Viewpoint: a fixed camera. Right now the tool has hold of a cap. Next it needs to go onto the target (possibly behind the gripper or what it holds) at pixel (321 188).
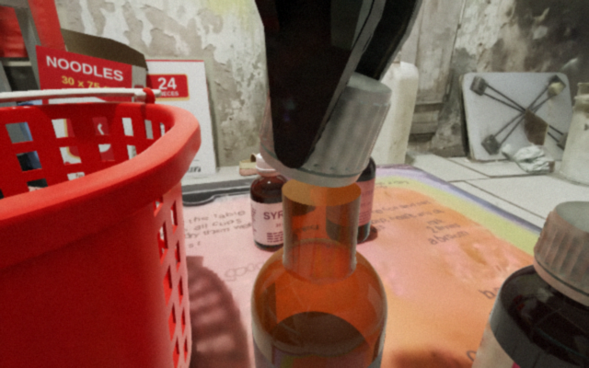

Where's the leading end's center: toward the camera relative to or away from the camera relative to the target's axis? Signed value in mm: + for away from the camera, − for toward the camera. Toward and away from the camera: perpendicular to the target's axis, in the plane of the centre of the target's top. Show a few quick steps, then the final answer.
Leading end at (309, 159), target at (321, 188)
Gap along the axis ≈ 8.6 mm
Pushed straight on, it lands at (309, 186)
Its miss has a component of 2.2 px away from the camera
Scale that way ≈ 1.27 px/mm
Offset = 2.2 / 1.27 = 1.7 mm
Answer: 1.7
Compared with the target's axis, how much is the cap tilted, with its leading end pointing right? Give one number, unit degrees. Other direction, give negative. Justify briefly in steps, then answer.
Leading end at (309, 159)
10 mm back along its center line: (319, 128)
If it were straight, that would be at (310, 126)
The difference has a component of 9.1 px right
At about 3.51 px/mm, that's 9.1 / 3.51 = 2.6 mm
Its rear end leans asin(2.6 / 10) = 15° that way, so its leading end points left
Answer: -15
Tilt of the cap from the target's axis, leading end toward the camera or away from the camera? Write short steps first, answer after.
Leading end at (309, 159)
10 mm back along its center line: (319, 128)
If it were straight, that would be at (310, 126)
The difference has a component of 0.8 px toward the camera
At about 0.69 px/mm, that's 0.8 / 0.69 = 1.2 mm
Its rear end leans asin(1.2 / 10) = 7° that way, so its leading end points away from the camera
Answer: away
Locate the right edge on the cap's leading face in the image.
(358, 172)
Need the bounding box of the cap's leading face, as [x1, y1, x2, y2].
[258, 137, 358, 188]
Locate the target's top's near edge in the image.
(321, 206)
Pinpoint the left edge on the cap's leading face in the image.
(259, 146)
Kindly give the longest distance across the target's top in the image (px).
80 px
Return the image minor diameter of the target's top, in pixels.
32 px
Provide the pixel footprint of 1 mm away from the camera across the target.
1.3
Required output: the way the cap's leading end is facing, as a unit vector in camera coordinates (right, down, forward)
[-0.24, 0.84, 0.49]
